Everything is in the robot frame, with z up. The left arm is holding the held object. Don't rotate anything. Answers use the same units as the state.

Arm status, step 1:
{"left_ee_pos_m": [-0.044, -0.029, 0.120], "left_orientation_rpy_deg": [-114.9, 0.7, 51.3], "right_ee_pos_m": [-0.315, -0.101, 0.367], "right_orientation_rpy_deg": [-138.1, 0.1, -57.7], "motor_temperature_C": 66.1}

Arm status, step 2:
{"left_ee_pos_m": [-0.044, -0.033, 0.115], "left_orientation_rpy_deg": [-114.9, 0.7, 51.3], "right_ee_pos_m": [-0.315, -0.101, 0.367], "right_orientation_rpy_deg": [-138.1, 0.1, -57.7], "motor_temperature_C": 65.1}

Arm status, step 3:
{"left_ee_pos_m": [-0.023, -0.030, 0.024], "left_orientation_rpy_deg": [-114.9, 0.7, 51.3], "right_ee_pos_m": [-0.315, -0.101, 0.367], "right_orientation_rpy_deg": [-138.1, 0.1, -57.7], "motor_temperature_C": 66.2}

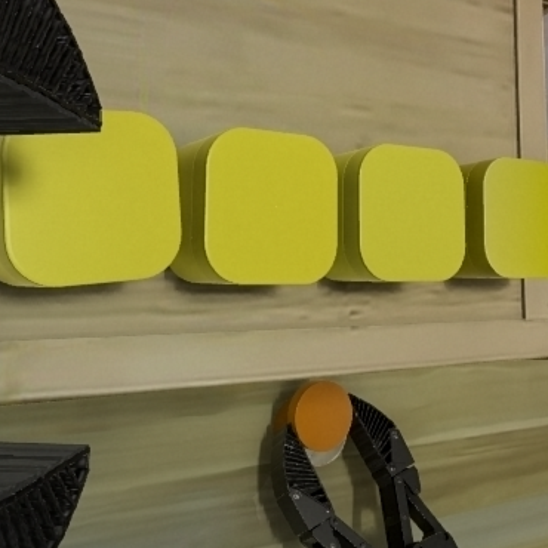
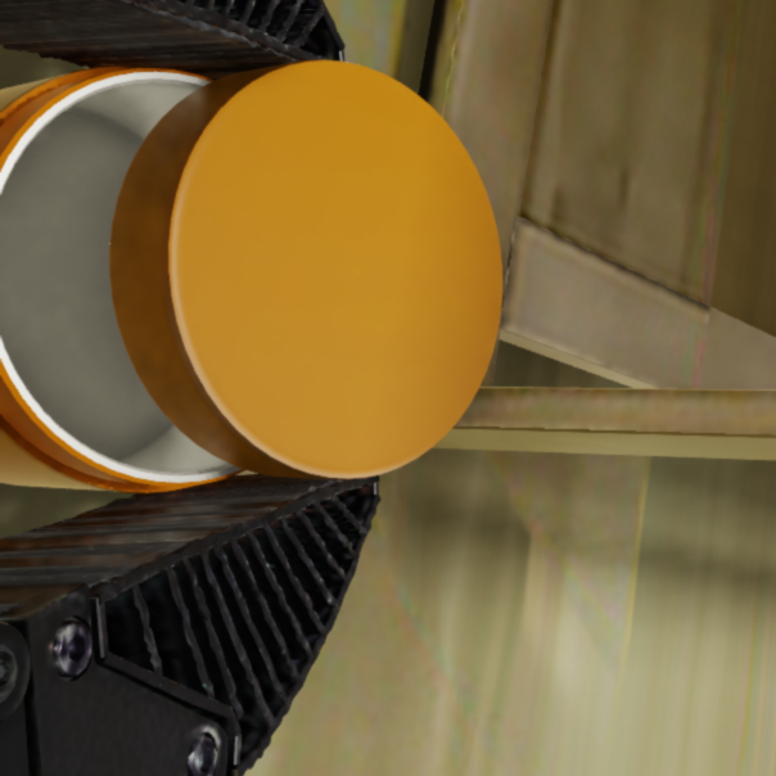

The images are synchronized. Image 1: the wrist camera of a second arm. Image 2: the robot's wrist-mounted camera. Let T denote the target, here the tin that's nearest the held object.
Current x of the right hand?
-0.315
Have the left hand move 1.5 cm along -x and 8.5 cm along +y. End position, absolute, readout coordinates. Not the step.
[-0.038, 0.055, 0.024]
